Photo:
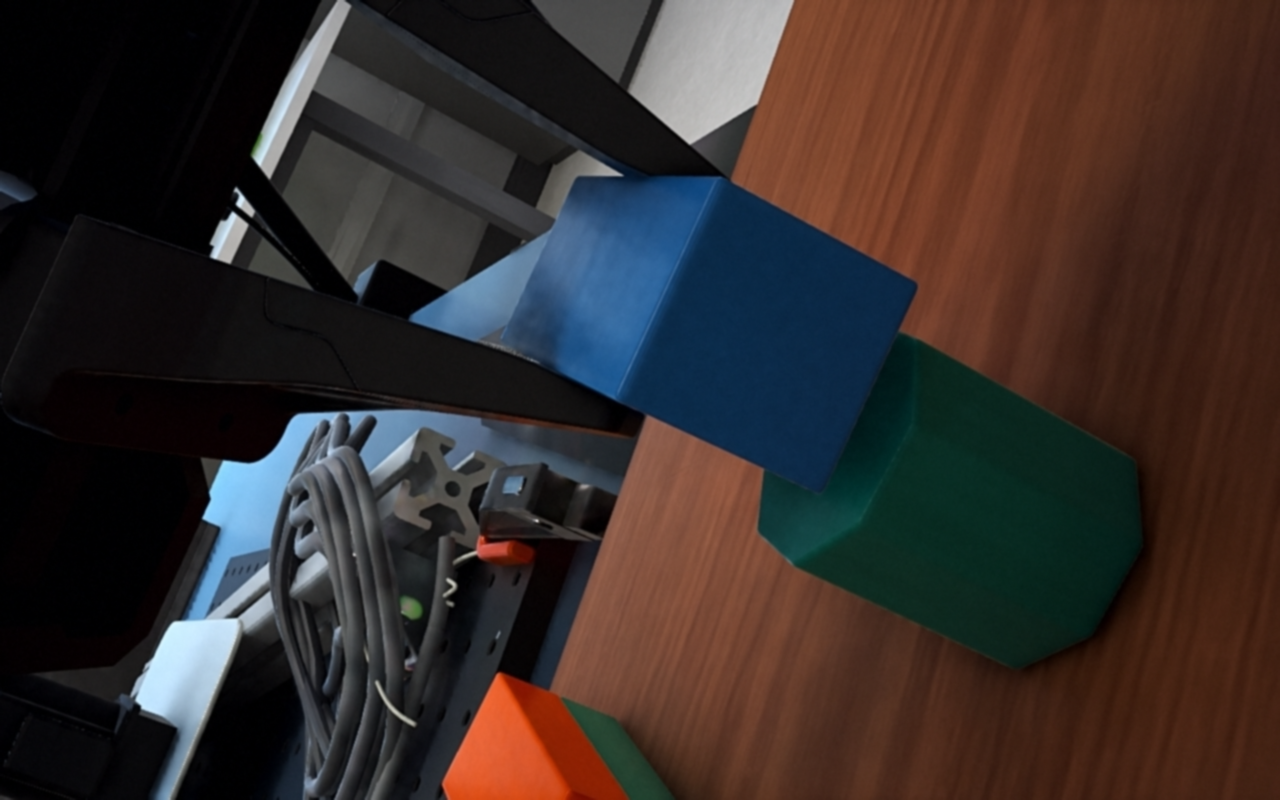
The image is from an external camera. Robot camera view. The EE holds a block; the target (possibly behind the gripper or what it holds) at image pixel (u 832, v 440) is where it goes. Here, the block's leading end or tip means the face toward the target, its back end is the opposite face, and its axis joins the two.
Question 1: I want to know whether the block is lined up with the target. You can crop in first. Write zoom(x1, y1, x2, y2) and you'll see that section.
zoom(610, 110, 1130, 630)
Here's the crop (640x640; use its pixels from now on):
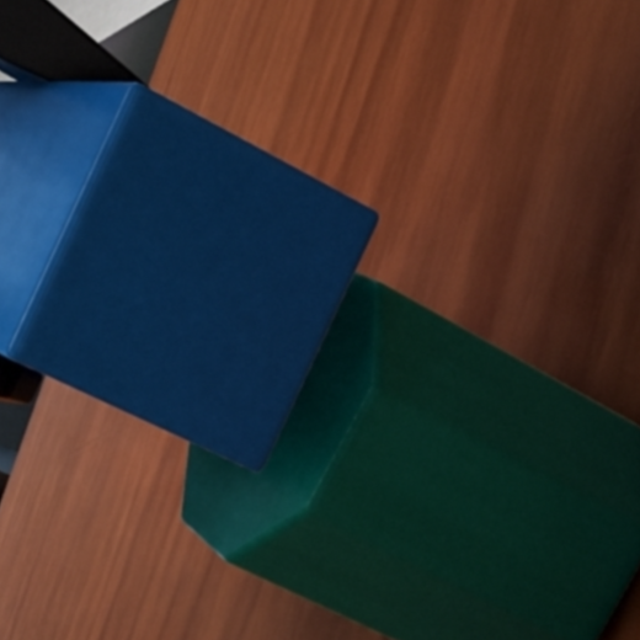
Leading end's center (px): (202, 308)
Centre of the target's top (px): (273, 406)
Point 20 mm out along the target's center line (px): (127, 331)
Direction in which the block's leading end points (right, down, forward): [0.85, 0.40, 0.35]
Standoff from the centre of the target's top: 12 mm
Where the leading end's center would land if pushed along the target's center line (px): (283, 351)
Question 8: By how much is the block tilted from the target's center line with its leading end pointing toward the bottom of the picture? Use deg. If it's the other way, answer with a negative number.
-1
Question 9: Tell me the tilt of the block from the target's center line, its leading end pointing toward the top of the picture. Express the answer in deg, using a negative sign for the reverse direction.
+1
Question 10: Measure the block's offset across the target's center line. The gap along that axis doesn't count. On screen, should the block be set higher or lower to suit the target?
lower
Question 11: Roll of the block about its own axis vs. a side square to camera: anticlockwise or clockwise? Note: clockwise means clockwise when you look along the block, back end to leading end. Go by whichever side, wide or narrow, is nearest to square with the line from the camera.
Anticlockwise
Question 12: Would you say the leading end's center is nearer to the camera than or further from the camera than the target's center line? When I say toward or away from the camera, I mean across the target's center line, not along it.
Further
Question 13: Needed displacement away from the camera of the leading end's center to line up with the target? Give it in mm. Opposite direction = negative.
-4
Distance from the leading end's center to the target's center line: 7 mm
